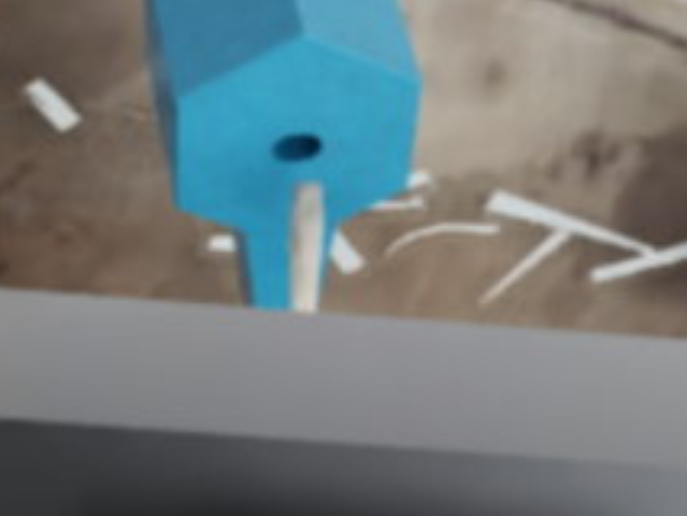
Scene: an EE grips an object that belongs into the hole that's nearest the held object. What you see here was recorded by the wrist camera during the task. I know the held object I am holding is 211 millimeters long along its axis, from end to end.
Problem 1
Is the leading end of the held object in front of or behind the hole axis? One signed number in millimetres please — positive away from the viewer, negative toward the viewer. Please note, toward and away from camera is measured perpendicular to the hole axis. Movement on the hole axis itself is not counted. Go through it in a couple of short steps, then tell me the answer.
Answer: Leading end at (308, 183), hole at (296, 148)
Gap along the axis ≈ 9.6 mm
Pushed straight in, it lands at (297, 137)
Its miss has a component of 10.4 px toward the viewer
Scale that way ≈ 4.99 px/mm
Offset = 10.4 / 4.99 = 2.1 mm
Final answer: -2.1
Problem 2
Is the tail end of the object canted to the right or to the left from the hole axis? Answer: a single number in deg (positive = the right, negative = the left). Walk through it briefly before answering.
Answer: Leading end at (308, 183)
10 mm back along its center line: (306, 234)
If it were straight, that would be at (320, 232)
The difference has a component of 14.7 px to the left
At about 7.05 px/mm, that's 14.7 / 7.05 = 2.1 mm
Its tail end leans asin(2.1 / 10) = 12° that way, so its leading end points to the right
Final answer: -12
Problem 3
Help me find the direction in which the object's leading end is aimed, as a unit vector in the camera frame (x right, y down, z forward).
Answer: [0.03, -0.85, 0.52]
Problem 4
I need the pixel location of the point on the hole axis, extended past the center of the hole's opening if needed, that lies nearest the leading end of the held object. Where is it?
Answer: (308, 193)
